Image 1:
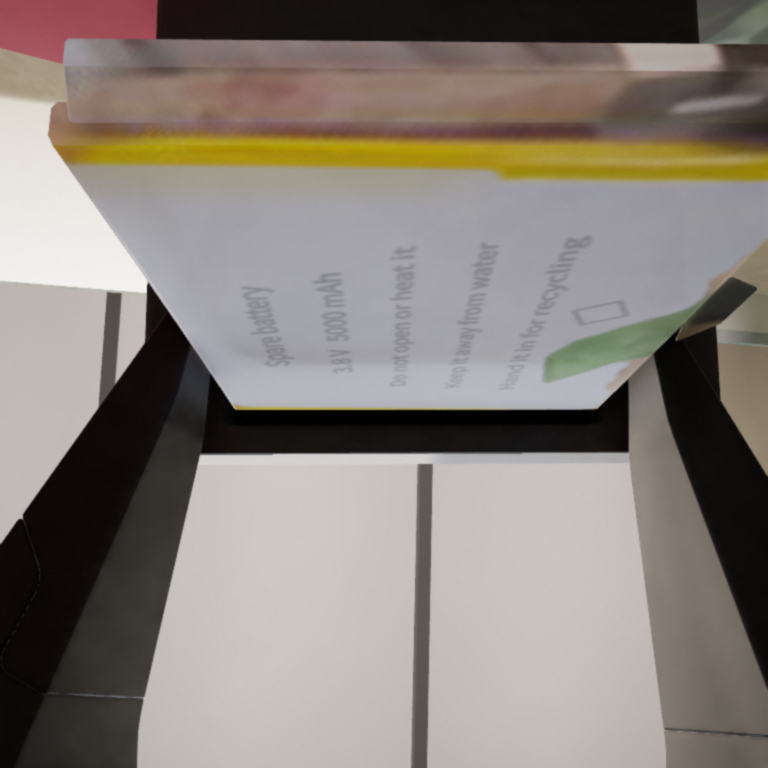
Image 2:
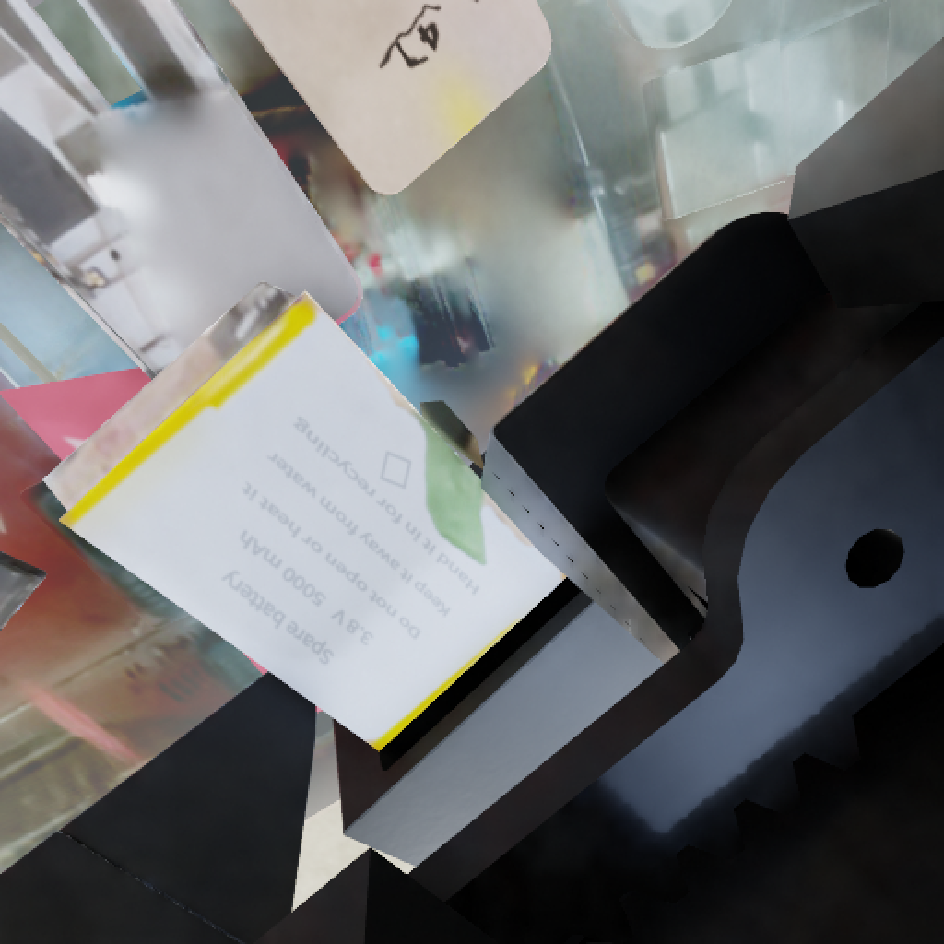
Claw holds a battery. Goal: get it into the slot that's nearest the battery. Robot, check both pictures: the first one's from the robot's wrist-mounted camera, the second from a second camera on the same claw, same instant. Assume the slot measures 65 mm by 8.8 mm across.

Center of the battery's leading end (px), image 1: (415, 399)
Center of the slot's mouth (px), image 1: (412, 399)
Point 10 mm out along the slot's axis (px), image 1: (414, 391)
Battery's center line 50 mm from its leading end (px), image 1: (430, 284)
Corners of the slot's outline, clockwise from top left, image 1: (222, 374), (603, 372), (605, 424), (221, 425)
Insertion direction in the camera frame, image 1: [0.01, 0.14, 0.99]
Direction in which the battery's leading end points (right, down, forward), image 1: [0.00, 0.27, 0.96]
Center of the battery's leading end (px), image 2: (473, 661)
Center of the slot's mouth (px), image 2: (478, 667)
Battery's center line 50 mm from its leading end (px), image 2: (316, 522)
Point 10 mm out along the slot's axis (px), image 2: (452, 646)
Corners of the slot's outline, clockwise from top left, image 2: (377, 743), (569, 565), (588, 584), (382, 774)
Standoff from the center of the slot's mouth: 3 mm
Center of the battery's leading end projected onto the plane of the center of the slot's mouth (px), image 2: (480, 667)
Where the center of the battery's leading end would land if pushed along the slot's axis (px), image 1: (414, 401)
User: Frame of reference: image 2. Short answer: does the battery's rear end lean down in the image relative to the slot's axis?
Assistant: No
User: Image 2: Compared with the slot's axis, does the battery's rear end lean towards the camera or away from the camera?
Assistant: Away
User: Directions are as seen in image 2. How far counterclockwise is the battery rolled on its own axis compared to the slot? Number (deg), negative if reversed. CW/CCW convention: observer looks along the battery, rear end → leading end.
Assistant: 0
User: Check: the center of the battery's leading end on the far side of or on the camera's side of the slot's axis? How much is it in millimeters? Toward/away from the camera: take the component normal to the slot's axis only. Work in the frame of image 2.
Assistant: 0 mm
